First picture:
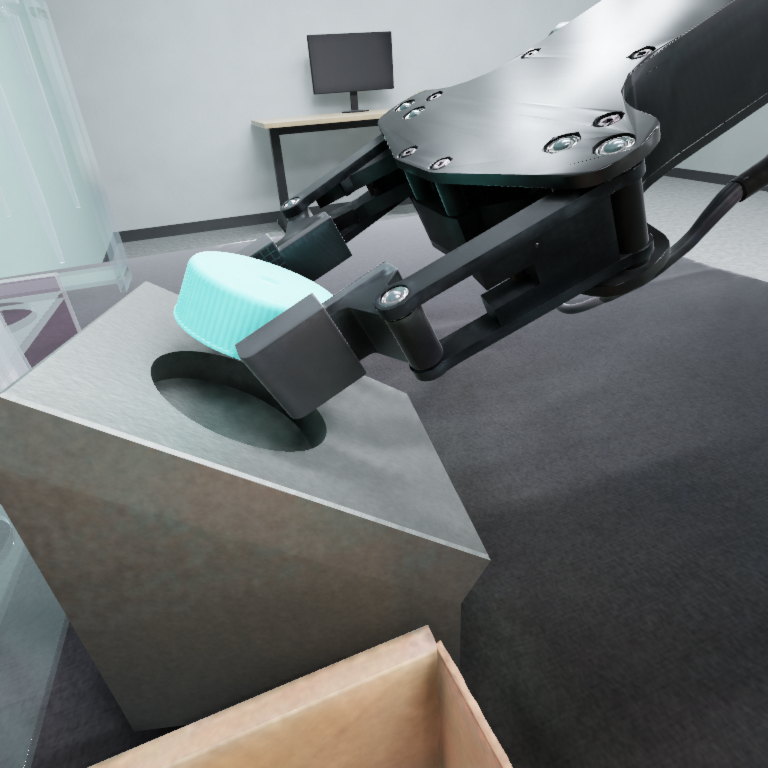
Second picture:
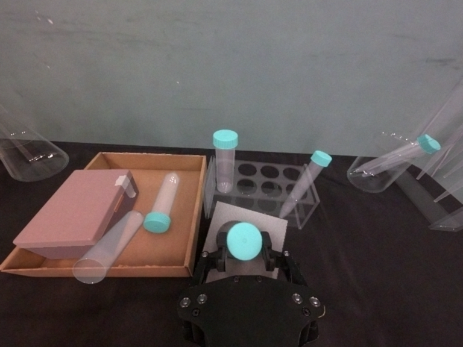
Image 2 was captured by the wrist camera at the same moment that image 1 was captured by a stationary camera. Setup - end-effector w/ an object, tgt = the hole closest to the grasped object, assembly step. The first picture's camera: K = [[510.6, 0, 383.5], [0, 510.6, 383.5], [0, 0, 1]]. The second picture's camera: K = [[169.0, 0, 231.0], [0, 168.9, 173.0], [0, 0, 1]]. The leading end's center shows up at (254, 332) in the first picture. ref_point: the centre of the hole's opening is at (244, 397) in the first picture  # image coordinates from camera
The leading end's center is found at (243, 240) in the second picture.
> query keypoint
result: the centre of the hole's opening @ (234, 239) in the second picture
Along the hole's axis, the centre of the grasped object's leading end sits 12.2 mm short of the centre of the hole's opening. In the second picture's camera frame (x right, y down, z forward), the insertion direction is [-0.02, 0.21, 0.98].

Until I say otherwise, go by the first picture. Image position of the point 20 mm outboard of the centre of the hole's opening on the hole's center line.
(281, 318)
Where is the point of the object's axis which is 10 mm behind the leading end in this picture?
(266, 291)
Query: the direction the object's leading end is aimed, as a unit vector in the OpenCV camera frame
[-0.37, 0.86, 0.36]
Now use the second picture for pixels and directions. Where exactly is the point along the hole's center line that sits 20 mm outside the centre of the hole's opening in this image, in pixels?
(235, 242)
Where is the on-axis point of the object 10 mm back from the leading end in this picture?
(244, 240)
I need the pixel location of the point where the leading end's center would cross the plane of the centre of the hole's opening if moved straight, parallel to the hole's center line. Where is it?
(242, 238)
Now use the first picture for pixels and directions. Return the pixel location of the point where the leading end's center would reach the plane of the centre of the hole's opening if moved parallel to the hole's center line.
(233, 377)
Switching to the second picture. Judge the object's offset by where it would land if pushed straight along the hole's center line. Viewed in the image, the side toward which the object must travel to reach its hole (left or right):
Left
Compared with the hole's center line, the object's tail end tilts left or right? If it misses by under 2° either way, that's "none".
none
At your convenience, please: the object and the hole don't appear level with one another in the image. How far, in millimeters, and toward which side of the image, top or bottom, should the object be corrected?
Toward the bottom, 1 mm
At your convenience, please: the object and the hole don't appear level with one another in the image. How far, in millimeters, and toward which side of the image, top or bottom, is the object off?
Toward the top, 1 mm
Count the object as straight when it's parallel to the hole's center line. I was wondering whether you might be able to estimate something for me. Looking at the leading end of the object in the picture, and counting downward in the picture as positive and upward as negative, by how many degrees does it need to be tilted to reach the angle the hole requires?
-7°
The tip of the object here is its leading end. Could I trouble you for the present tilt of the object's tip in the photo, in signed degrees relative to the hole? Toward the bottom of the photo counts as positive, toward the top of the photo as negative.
+7°
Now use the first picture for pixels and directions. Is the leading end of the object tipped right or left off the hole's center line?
right
